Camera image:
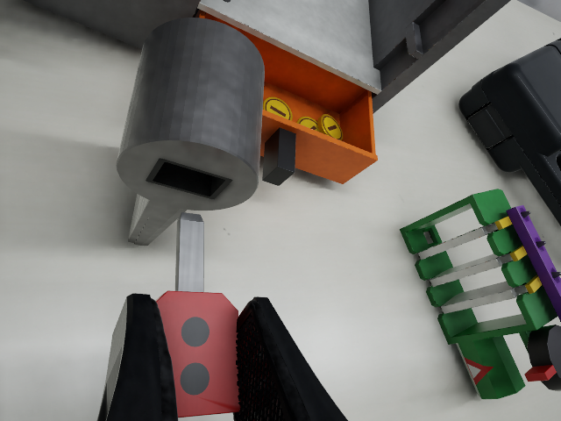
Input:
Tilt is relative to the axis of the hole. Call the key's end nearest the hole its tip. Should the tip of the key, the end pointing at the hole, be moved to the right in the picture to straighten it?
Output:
Yes

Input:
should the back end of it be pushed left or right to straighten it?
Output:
left

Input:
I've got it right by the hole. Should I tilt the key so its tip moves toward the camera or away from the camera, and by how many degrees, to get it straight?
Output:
Tip away from the camera, 3.1°

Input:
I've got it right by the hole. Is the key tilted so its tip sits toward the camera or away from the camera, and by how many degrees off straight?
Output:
Tip toward the camera, 3.1°

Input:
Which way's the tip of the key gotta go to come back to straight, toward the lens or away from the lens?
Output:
Away

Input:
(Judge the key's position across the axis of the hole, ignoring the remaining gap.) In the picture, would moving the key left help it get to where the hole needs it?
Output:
Yes

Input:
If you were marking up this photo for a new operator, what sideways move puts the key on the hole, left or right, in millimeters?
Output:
Left, 2.0 mm
